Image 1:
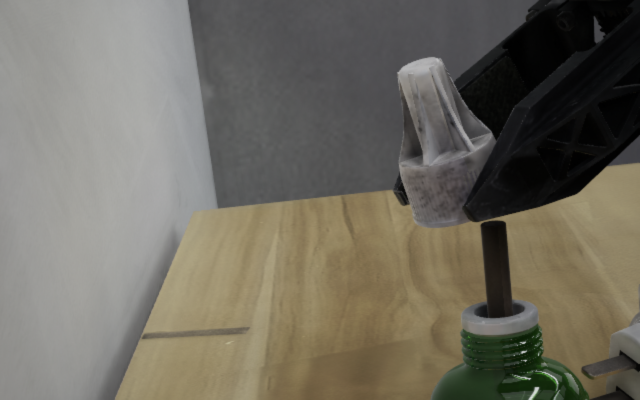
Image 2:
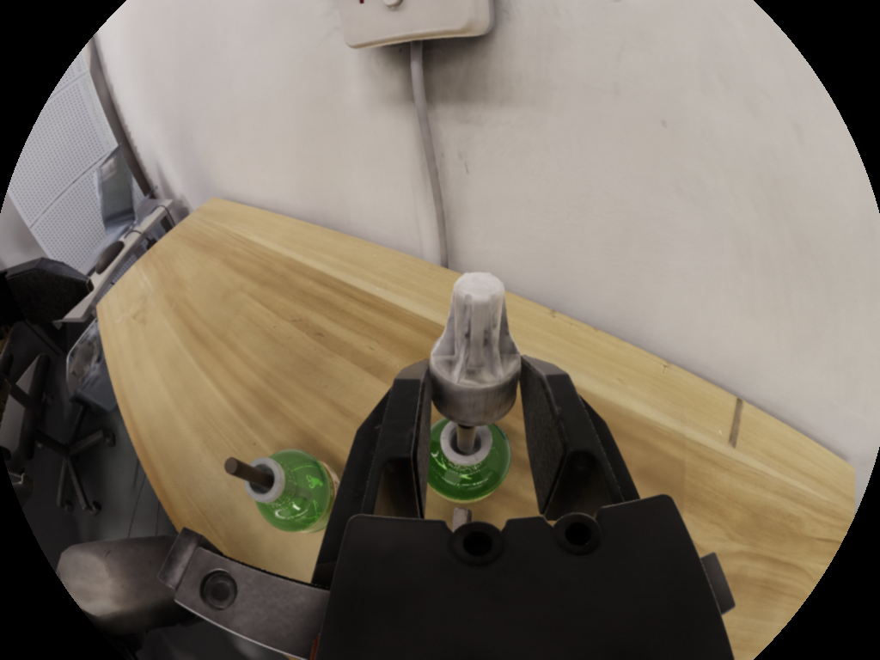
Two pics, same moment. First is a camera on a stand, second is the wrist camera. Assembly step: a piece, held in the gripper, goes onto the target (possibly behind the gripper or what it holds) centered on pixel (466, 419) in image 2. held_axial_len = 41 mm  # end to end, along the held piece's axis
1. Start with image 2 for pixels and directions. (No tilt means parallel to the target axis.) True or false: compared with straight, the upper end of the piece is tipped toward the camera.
False

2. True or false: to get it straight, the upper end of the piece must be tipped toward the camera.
True

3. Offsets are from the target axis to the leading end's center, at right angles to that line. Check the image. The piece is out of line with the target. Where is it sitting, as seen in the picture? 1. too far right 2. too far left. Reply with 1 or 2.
1

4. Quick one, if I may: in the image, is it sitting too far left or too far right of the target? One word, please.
right

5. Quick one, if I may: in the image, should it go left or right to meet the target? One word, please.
left

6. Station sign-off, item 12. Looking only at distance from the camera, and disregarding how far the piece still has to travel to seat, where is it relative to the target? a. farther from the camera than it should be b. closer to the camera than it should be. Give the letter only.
a

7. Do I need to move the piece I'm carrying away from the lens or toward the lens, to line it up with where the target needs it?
I need to move it toward the lens.

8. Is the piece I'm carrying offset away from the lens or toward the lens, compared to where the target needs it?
It's offset away from the lens.
